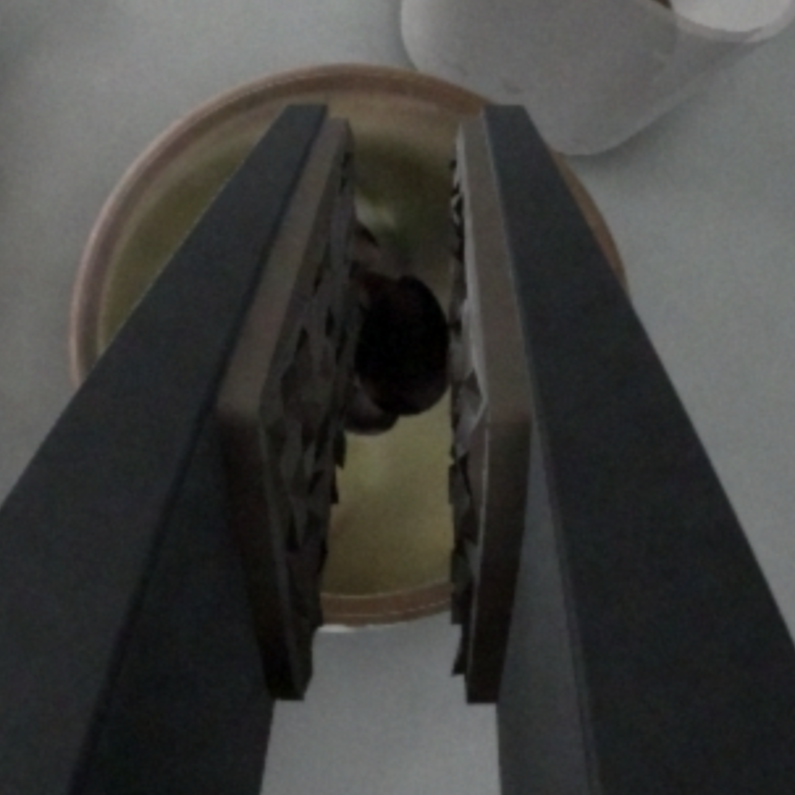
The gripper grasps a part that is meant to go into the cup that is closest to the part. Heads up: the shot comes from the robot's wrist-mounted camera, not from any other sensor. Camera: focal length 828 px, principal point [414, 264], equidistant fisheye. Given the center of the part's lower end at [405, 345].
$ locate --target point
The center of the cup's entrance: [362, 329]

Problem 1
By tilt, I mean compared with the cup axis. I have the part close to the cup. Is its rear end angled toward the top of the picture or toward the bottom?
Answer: Bottom

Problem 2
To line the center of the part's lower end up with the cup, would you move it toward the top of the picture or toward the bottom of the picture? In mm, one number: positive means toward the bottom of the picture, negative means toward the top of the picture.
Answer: -2.2

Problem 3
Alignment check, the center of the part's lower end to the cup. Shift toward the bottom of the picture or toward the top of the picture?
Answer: up

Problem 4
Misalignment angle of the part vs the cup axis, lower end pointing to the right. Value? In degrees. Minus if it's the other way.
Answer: +6

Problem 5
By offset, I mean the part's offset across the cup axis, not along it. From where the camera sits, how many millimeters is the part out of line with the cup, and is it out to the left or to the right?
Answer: 4.3 mm, to the right

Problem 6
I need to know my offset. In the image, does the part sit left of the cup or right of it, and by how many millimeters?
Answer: Right of it, 4.3 mm
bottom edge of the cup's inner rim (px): [361, 605]
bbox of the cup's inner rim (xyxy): [89, 78, 618, 604]
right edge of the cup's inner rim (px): [619, 334]
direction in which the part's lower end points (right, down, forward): [-0.05, 0.07, 1.00]

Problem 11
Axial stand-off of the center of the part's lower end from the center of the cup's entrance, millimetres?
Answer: Unclear when looking along the axis: probably 2 to 13 mm. A side view would help.
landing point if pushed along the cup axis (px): [400, 349]
